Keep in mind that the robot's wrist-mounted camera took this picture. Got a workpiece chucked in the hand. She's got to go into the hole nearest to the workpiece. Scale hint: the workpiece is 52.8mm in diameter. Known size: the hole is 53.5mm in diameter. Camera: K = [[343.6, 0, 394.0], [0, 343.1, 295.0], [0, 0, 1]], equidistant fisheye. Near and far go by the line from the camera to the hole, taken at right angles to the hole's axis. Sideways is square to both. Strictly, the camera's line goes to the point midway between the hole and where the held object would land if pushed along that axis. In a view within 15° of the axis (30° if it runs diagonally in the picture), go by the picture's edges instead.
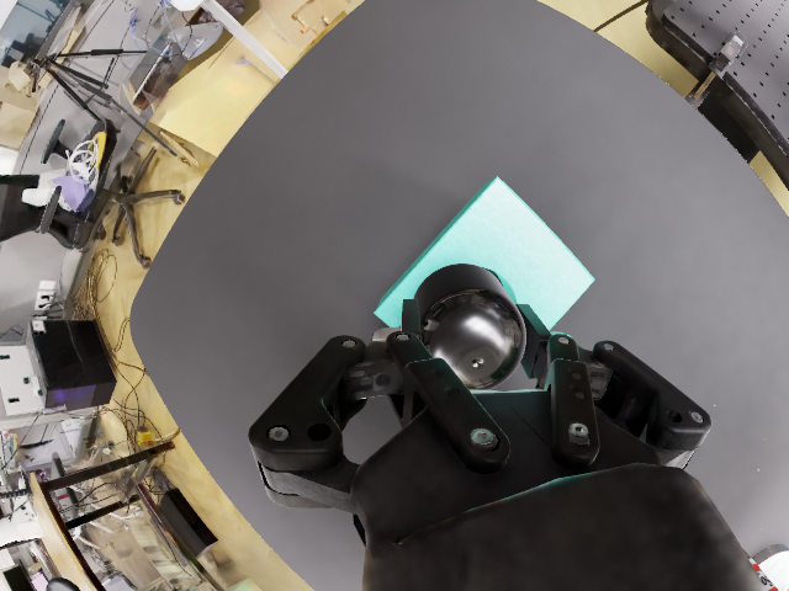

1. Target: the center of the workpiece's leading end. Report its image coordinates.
(459, 309)
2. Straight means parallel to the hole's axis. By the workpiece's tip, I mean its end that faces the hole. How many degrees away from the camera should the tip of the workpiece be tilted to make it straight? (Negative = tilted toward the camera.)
10°
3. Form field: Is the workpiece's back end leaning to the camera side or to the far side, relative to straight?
The back end leans 10° to the far side.
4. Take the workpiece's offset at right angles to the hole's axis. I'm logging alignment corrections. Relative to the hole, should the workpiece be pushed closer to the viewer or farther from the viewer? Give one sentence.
It should be pushed farther from the viewer.
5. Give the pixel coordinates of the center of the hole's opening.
(472, 313)
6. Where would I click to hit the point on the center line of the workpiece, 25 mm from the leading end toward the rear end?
(467, 331)
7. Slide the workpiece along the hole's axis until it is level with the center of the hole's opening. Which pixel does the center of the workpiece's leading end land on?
(458, 307)
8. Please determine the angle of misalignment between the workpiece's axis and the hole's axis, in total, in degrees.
11
